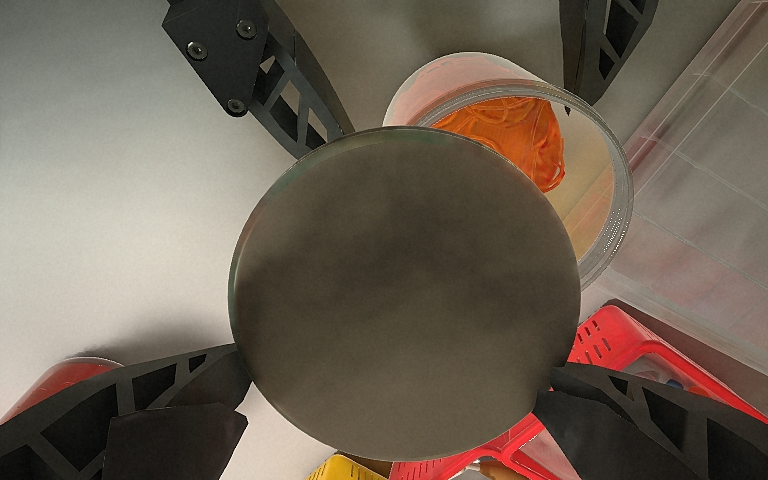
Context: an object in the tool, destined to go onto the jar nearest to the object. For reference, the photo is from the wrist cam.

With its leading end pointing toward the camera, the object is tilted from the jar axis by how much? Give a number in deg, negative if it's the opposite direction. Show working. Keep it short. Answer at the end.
If it were straight, the object would be seen about 35° from end-on
It's seen about 21° from end-on
Its tail end leans 35 - 21 = 14° toward the camera, so its leading end points away from the camera
Answer: -14
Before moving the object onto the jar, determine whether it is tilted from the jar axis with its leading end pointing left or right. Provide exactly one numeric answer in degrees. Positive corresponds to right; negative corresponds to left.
-4
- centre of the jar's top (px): [502, 222]
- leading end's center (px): [401, 297]
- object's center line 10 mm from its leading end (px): [402, 313]
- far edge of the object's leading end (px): [443, 438]
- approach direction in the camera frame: [0.02, -0.47, 0.88]
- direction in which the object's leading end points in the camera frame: [0.03, -0.24, 0.97]
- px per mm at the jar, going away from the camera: 2.8
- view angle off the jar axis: 29°
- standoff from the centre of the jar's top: 38.2 mm
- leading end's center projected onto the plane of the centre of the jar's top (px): [400, 228]
